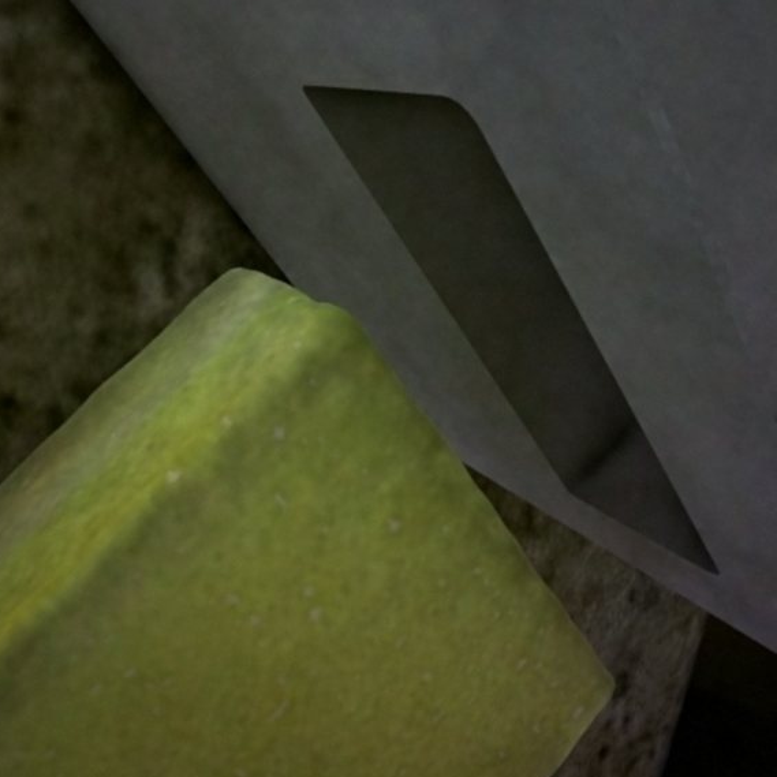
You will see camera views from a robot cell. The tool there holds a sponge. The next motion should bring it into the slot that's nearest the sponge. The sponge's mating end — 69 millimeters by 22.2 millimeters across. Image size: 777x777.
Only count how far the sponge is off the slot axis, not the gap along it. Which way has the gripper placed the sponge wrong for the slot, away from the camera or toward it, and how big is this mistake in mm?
Away from the camera, 3 mm.

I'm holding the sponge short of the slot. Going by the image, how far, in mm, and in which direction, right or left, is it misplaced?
3 mm, right

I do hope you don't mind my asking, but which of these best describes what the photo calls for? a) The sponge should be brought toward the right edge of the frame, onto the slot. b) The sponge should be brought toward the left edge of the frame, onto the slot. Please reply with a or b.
b

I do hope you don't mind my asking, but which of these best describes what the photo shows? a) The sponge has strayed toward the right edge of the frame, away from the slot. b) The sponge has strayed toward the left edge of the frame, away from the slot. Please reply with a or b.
a
